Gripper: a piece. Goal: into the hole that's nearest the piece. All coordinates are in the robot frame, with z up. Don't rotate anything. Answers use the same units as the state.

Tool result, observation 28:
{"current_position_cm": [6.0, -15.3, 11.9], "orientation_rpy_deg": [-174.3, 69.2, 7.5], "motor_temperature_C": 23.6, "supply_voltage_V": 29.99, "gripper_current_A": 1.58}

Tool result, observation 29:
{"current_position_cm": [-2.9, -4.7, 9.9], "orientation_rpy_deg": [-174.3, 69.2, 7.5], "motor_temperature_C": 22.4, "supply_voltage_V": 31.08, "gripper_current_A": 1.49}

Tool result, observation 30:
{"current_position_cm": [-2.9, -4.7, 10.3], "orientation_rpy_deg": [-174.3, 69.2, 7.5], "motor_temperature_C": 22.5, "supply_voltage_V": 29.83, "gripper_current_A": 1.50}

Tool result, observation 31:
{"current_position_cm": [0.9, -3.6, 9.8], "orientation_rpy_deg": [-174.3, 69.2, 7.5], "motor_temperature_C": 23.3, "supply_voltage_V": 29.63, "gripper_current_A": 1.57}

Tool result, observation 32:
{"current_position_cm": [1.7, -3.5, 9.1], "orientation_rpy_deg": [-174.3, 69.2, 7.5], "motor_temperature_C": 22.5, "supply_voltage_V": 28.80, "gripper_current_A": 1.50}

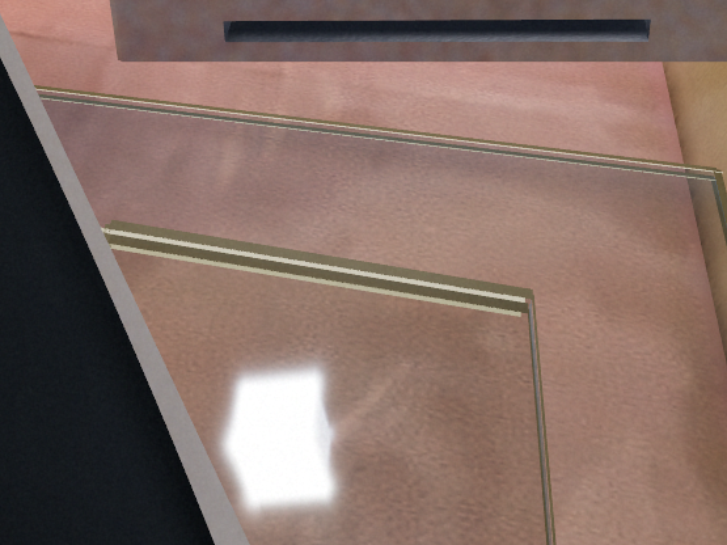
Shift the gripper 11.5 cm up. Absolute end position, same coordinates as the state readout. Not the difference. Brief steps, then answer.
Now at [1.7, -3.5, 9.1]
Move by [0.0, 0.0, 11.5]
x: 1.7 + 0.0 = 1.7
y: -3.5 + 0.0 = -3.5
z: 9.1 + 11.5 = 20.6
Final answer: [1.7, -3.5, 20.6]
